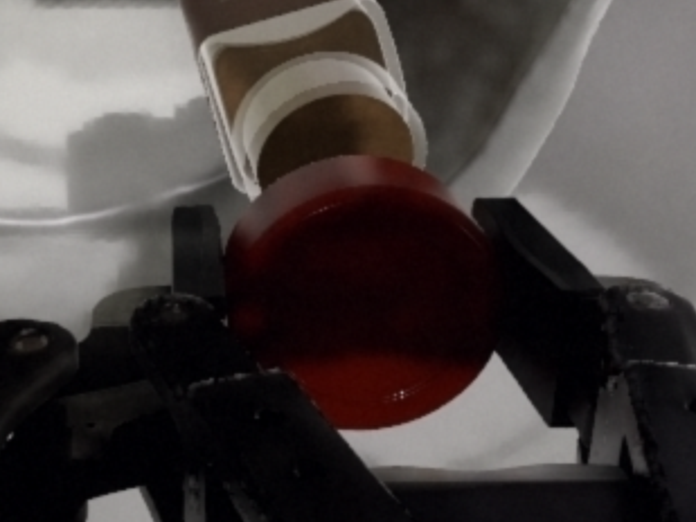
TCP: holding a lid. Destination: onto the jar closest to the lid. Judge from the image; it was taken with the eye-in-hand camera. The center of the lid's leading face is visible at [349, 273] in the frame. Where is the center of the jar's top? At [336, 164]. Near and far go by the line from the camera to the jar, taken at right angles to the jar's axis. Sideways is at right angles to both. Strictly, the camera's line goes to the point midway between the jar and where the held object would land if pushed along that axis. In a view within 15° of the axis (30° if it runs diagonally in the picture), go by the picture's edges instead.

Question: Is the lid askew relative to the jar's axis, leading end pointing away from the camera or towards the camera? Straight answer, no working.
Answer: Away

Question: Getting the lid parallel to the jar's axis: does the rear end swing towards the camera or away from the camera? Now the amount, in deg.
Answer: 12° away

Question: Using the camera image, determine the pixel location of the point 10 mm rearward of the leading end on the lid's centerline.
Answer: [361, 302]

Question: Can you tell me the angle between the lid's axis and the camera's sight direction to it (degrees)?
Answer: 29

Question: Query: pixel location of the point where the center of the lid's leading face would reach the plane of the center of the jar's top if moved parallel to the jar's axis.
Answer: [303, 166]

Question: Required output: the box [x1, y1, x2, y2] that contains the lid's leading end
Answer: [221, 154, 479, 384]

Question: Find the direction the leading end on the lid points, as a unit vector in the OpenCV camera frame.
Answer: [0.02, -0.31, 0.95]
